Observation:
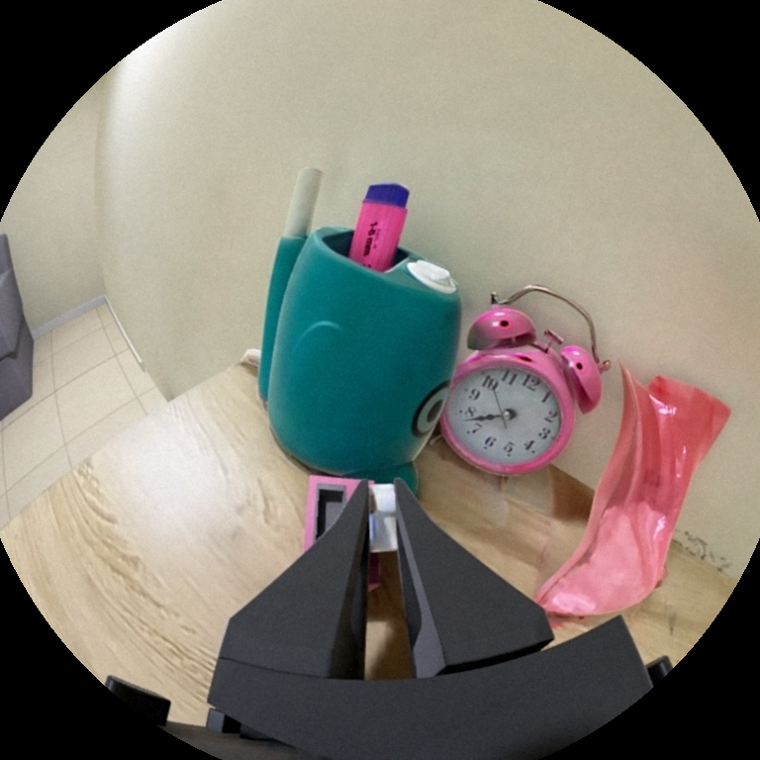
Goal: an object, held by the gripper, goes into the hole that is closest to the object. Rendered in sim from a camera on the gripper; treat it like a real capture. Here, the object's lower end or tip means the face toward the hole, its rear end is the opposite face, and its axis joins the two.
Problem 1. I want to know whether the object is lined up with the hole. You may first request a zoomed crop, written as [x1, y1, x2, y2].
[250, 420, 470, 640]
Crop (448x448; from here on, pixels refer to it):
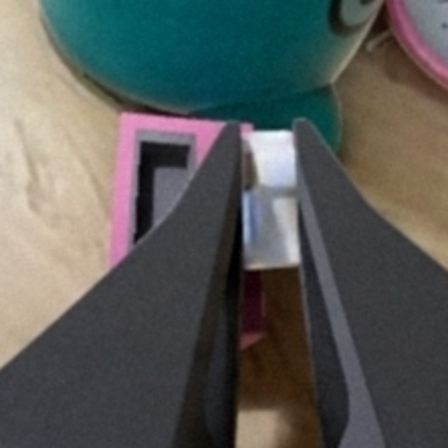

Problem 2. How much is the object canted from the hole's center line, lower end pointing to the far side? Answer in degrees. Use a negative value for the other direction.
12

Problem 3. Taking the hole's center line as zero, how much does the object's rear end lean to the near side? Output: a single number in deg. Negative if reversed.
12
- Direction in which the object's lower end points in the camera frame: [-0.14, 0.63, 0.76]
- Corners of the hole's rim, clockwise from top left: [140, 140], [191, 144], [190, 261], [132, 257]
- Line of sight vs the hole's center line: 22 deg
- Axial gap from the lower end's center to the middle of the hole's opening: 0.0089 m

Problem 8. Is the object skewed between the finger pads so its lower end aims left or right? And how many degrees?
Left, 8 deg
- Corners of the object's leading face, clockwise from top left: [237, 143], [286, 142], [296, 266], [243, 268]

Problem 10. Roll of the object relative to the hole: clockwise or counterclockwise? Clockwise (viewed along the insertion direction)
Counterclockwise

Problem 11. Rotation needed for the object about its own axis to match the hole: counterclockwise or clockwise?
Clockwise
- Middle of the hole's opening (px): [163, 198]

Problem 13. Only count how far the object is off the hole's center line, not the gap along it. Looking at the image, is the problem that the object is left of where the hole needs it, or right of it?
It's right of it.

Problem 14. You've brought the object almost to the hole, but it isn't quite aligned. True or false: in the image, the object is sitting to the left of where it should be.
False
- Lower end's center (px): [265, 204]

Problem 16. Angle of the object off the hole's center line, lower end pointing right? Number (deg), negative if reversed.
1

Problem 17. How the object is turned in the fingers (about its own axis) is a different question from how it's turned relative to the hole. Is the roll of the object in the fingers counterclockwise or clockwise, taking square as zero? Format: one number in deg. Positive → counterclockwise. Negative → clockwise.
2
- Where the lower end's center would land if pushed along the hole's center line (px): [256, 219]
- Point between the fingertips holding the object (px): [267, 144]
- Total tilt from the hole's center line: 12 deg
